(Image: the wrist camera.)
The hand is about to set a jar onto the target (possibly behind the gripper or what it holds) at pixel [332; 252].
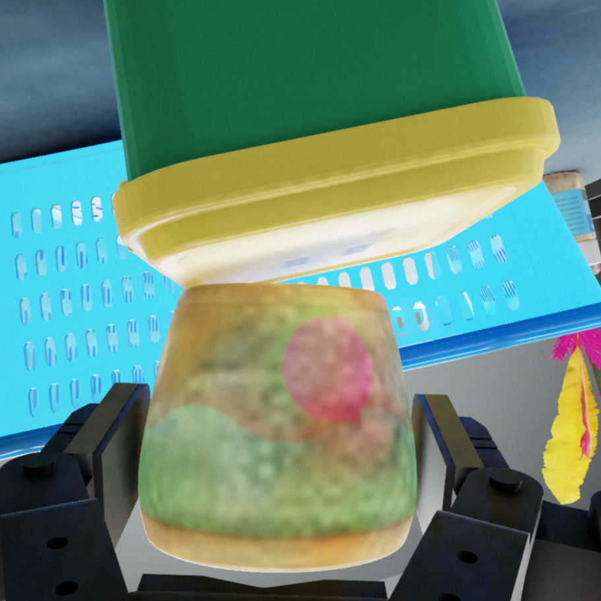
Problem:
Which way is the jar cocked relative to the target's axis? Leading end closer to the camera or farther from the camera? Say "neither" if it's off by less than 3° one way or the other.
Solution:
neither
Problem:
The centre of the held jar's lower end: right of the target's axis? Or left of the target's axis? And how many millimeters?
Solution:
Left, 12 mm
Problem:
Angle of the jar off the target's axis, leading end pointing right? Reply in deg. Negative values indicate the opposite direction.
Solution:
14
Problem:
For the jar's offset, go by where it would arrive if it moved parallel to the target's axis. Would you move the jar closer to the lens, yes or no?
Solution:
Yes
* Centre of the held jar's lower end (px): [283, 291]
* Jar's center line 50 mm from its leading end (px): [277, 520]
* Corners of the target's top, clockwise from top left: [135, 258], [573, 167], [437, 248], [194, 300]
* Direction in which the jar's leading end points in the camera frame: [0.02, -1.00, 0.04]
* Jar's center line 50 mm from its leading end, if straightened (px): [332, 514]
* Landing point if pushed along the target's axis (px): [278, 269]
